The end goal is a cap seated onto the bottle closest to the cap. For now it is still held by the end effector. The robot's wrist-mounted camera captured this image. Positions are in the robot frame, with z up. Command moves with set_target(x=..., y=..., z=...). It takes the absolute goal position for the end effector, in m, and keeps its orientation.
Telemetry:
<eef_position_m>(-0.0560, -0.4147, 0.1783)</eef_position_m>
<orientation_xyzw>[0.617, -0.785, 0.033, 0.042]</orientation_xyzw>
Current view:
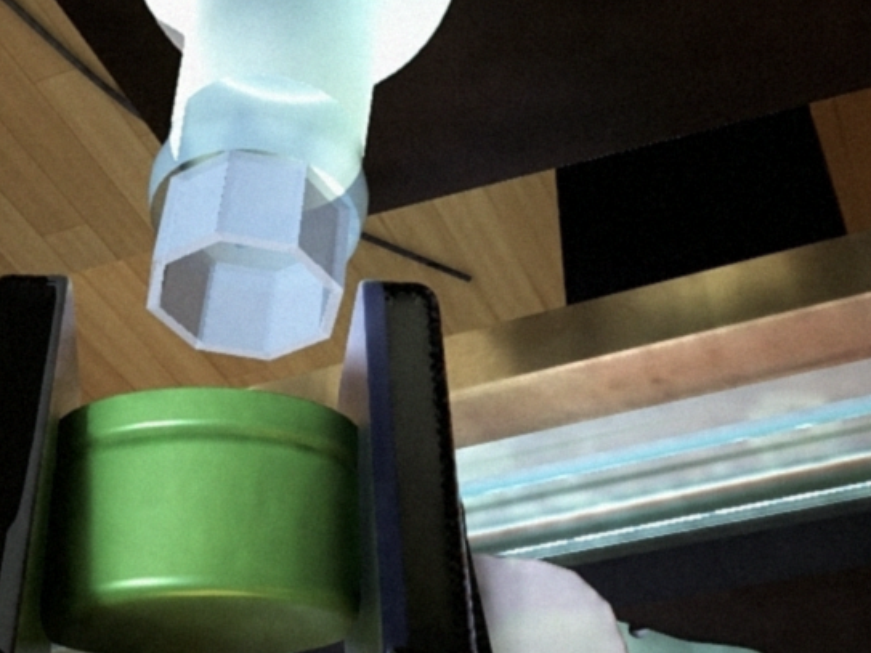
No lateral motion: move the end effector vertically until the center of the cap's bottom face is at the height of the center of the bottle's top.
set_target(x=-0.0560, y=-0.4147, z=0.1515)
